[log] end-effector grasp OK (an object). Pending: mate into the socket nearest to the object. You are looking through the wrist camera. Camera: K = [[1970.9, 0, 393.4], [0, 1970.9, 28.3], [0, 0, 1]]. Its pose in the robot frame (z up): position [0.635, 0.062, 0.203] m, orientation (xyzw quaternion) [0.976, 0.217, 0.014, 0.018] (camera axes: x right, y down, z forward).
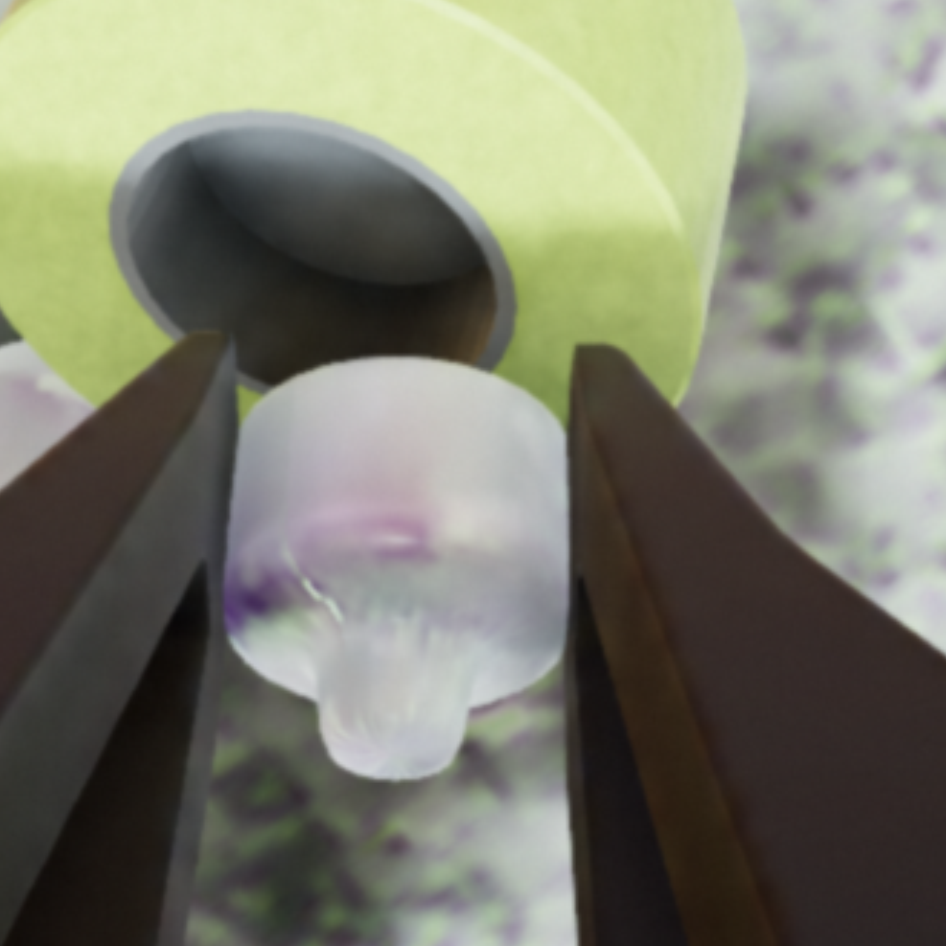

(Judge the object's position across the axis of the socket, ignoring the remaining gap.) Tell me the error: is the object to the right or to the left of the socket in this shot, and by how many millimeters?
To the right, 10.4 millimeters
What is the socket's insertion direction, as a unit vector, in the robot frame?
[0.00, 0.64, -0.77]
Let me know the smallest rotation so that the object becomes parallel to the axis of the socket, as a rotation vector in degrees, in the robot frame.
[1, -10, -8]
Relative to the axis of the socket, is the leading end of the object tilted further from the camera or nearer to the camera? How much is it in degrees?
nearer, 1 degree
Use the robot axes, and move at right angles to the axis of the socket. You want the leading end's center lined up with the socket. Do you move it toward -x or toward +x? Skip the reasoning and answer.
-x
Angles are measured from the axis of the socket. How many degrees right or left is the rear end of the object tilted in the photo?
13° right.
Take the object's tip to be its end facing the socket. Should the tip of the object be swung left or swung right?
It should be swung right.
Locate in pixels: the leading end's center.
[403, 454]
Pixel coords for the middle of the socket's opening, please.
[308, 272]
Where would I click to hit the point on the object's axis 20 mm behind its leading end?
[391, 740]
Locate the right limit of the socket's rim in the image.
[490, 340]
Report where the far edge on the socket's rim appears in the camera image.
[271, 386]
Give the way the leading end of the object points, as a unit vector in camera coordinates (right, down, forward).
[0.04, -0.69, 0.73]
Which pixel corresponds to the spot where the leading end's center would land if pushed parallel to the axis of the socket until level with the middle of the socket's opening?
[444, 328]
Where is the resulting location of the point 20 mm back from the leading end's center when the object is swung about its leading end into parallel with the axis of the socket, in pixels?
[318, 717]
